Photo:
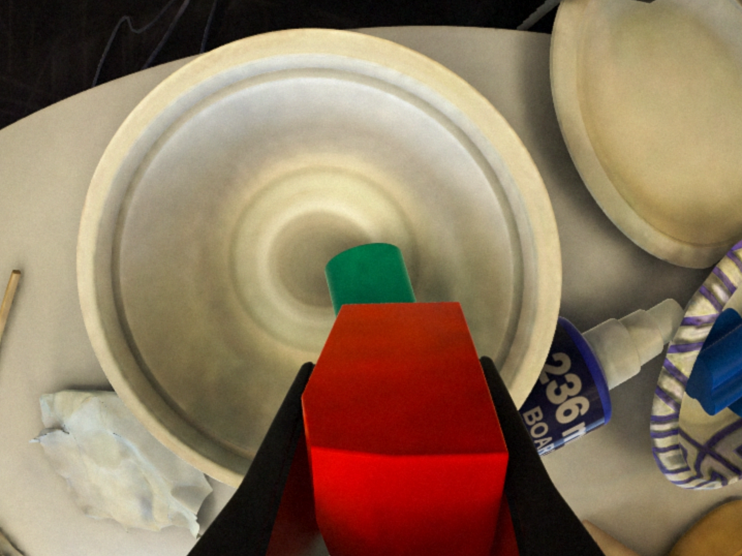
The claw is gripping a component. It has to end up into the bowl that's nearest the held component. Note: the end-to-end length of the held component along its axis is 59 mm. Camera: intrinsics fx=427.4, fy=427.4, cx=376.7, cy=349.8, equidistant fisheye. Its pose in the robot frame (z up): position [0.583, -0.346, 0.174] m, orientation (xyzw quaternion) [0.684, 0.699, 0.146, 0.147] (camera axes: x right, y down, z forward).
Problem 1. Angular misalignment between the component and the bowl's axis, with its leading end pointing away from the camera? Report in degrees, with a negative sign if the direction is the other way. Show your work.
Leading end at (402, 356)
50 mm back along its center line: (396, 493)
If it were straight, that would be at (416, 490)
The difference has a component of 6.3 px further from the camera
At about 4.81 px/mm, that's 6.3 / 4.81 = 1.3 mm
Its rear end leans asin(1.3 / 50) = 1° that way, so its leading end points nearer to the camera
=> -1

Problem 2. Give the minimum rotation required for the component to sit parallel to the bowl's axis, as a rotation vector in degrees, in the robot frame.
[-3, -1, 0]

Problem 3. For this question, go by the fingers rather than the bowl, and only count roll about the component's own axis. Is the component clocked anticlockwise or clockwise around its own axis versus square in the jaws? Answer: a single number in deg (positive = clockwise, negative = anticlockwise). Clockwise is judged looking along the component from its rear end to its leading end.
1

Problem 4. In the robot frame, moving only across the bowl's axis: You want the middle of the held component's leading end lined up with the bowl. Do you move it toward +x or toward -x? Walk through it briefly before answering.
Move to the right ≈ -30.8 mm, along [0.19, 0.98, 0.00]
Move further from the camera ≈ -2.3 mm, along [0.98, -0.19, 0.00]
x: -30.8 × 0.19 + -2.3 × 0.98 = -8.1 mm
=> -x

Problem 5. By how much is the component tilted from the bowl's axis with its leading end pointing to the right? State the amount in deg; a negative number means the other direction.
3

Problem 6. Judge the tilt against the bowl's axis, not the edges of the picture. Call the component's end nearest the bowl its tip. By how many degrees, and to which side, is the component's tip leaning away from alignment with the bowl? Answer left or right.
3 degrees, right

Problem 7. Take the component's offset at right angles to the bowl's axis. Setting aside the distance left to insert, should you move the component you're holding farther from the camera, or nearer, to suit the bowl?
Nearer
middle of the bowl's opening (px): (296, 305)
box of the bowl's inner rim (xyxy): [95, 58, 534, 488]
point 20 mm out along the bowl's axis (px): (281, 330)
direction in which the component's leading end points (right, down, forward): [0.07, -0.42, 0.91]

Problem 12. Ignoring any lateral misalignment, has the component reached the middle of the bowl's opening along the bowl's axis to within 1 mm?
no
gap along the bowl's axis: 15.4 mm
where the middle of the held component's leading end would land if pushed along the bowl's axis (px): (399, 333)
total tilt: 4 deg
